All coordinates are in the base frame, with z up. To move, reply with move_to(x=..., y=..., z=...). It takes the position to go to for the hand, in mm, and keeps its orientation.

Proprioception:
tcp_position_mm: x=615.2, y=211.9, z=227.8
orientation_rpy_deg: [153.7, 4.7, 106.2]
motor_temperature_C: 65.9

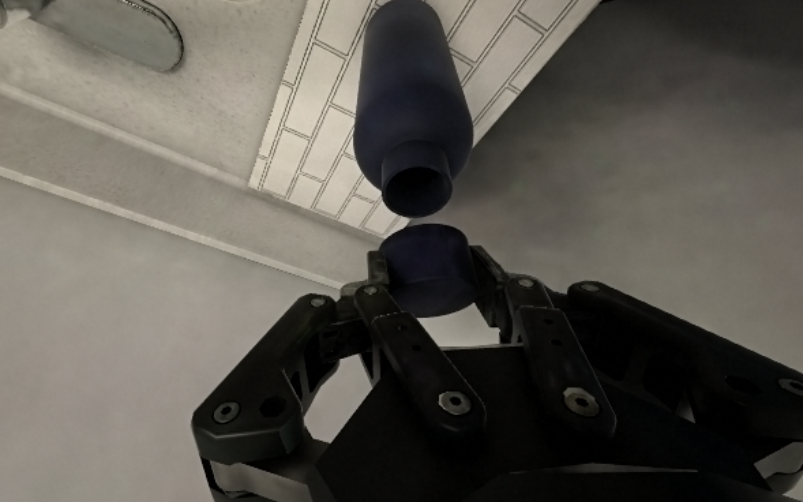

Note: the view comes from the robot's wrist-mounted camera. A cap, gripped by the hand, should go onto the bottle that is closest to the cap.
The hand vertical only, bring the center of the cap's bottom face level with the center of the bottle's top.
move_to(x=615.2, y=211.9, z=196.1)

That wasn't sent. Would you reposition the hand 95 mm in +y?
move_to(x=615.2, y=306.9, z=227.8)

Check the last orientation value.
[153.7, 4.7, 106.2]
